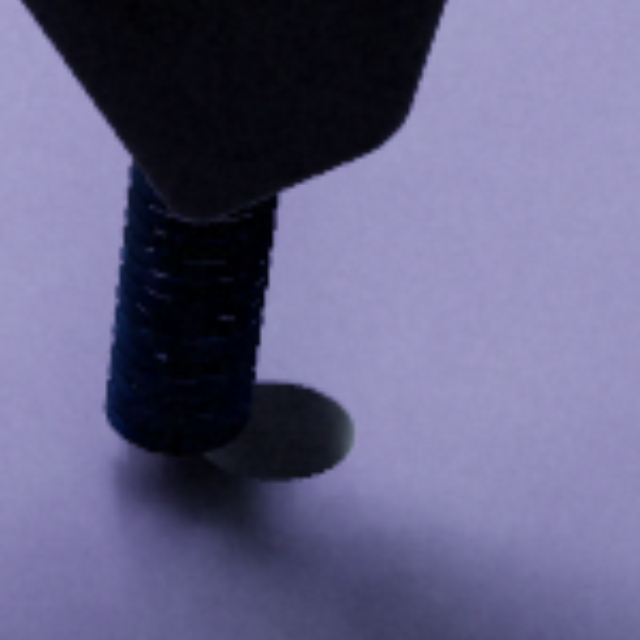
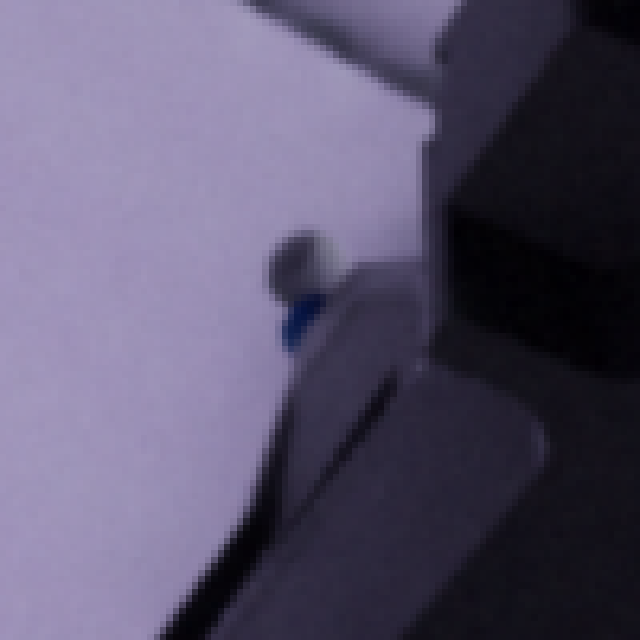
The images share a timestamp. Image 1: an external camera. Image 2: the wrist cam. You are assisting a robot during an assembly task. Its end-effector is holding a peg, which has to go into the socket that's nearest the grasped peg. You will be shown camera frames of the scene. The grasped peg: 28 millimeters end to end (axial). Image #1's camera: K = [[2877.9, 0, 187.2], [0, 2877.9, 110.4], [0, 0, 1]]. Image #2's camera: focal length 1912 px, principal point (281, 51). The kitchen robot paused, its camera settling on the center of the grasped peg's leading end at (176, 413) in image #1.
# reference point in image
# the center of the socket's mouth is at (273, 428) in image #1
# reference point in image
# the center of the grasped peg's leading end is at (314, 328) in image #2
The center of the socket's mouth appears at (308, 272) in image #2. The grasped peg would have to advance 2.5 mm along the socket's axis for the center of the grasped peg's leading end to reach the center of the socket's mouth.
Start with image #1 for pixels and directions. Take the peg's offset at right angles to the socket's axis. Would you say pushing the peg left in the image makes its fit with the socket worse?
Yes
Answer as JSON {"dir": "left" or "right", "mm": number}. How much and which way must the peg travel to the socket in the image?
{"dir": "right", "mm": 5}
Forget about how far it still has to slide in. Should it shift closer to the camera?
No
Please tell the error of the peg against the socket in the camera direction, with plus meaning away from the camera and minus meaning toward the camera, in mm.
-2 mm
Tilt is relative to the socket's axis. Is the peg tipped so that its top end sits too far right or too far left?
right
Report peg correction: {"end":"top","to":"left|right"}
{"end":"top","to":"left"}
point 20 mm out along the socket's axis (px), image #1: (285, 120)
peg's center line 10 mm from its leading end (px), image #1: (194, 264)
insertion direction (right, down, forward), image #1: [-0.02, 0.86, 0.51]
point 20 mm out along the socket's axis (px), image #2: (359, 321)
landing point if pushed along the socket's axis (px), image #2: (308, 322)
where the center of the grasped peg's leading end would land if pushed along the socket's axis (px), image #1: (176, 450)
